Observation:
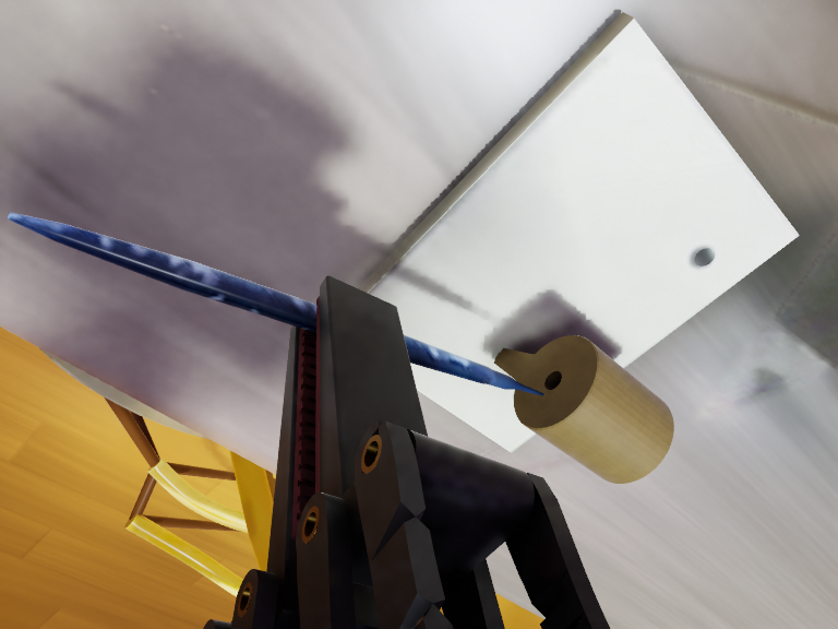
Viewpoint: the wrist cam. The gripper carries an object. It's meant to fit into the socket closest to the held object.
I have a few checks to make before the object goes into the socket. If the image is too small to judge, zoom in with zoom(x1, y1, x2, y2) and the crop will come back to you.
zoom(460, 330, 590, 460)
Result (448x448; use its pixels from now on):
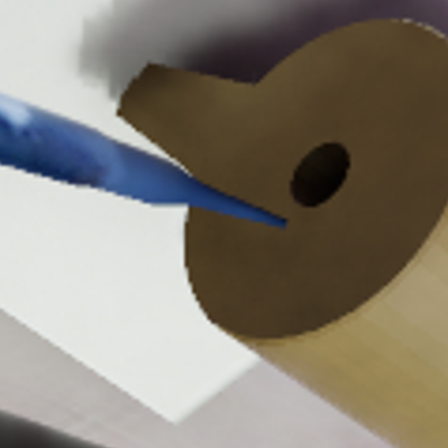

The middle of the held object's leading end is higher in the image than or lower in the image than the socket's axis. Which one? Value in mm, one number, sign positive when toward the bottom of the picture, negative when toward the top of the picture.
+6.1

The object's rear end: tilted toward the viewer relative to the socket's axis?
yes

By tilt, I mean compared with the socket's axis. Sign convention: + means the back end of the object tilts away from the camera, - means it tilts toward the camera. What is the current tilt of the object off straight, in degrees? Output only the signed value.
-7

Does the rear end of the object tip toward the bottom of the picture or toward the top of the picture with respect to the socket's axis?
down

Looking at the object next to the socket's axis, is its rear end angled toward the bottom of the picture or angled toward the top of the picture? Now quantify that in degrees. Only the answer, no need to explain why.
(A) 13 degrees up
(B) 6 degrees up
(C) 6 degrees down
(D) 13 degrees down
D

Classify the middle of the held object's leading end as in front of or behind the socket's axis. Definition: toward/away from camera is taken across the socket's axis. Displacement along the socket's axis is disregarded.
in front

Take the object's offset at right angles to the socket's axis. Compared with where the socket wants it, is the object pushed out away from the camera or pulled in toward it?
Pulled in
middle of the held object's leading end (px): (284, 223)
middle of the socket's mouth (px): (320, 174)
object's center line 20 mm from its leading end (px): (137, 174)
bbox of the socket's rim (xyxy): [291, 141, 349, 207]
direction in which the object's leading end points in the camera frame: [0.80, 0.30, 0.52]
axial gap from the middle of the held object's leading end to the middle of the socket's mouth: 2.3 mm
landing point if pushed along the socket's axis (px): (298, 234)
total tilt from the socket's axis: 15 degrees
